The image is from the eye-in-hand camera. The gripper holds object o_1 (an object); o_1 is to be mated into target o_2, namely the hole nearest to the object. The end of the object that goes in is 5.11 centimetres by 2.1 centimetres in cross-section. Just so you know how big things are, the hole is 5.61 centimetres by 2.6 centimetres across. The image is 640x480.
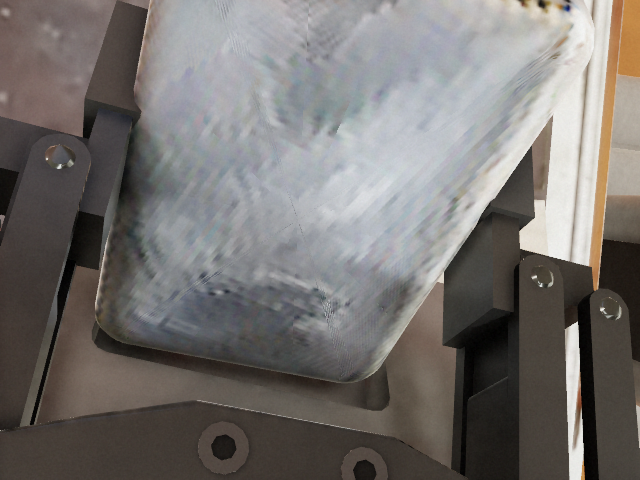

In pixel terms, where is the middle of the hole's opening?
(249, 334)
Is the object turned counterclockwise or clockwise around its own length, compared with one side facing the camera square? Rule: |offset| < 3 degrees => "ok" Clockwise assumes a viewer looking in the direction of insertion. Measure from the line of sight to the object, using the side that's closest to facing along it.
counterclockwise
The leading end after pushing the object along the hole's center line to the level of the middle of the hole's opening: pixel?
(237, 337)
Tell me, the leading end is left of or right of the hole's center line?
left
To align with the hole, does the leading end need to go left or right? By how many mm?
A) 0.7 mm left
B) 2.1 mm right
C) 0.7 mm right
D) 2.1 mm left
B
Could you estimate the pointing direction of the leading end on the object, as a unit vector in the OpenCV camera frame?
[-0.27, 0.67, 0.69]
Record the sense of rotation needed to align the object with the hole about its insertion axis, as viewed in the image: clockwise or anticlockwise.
clockwise
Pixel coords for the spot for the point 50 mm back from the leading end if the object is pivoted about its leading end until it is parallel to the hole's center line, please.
(326, 82)
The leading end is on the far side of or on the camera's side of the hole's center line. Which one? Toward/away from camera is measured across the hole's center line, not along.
camera's side
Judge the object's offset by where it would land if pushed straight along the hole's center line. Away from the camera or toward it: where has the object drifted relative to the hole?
Toward it
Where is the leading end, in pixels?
(241, 324)
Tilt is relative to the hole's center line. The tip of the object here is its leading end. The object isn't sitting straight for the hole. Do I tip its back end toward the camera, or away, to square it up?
Away
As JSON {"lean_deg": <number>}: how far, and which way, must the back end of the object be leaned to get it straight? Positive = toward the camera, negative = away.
{"lean_deg": -13}
